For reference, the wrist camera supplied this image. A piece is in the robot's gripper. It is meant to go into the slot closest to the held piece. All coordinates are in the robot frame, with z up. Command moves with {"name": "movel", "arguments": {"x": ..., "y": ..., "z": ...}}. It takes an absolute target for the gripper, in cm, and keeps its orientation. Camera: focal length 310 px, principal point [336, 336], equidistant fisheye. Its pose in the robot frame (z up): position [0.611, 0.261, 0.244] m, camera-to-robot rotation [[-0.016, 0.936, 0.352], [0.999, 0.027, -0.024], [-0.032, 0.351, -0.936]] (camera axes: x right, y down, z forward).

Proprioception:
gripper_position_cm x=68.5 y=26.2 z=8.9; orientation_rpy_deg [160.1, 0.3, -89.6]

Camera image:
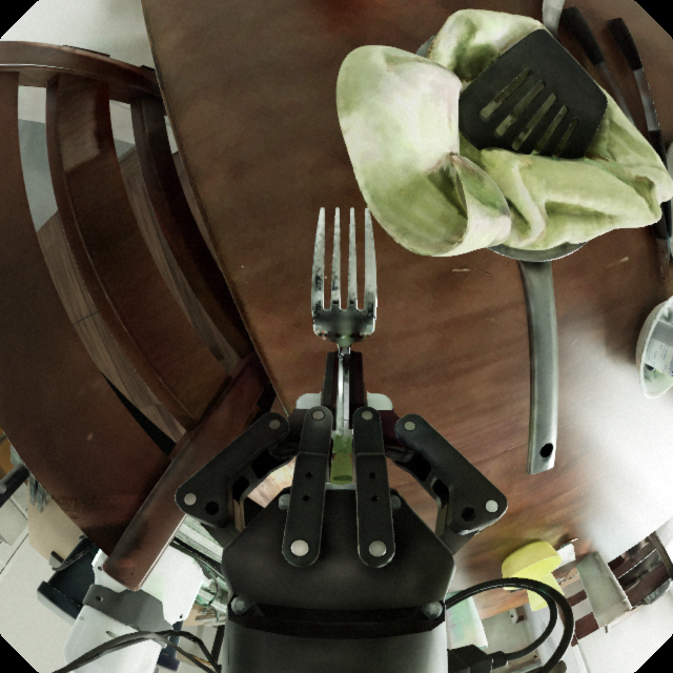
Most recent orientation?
[160.1, 0.3, -89.6]
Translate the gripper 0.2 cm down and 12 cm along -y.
{"name": "movel", "arguments": {"x": 68.5, "y": 14.2, "z": 8.7}}
